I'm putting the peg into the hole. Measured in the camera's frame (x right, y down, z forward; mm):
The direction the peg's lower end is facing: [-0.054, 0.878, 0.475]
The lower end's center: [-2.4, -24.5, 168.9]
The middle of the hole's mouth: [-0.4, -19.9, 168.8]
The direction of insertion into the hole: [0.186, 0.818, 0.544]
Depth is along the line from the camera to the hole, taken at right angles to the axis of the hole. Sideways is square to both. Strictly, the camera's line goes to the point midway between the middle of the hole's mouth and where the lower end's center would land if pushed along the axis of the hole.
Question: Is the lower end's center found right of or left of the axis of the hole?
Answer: Left
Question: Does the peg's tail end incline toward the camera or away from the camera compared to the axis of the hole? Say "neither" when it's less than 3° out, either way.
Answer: Away
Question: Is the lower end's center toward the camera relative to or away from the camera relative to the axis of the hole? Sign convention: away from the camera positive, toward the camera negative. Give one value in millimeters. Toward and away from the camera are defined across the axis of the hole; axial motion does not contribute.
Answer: 3
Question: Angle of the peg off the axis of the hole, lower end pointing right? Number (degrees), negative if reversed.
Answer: -14.2
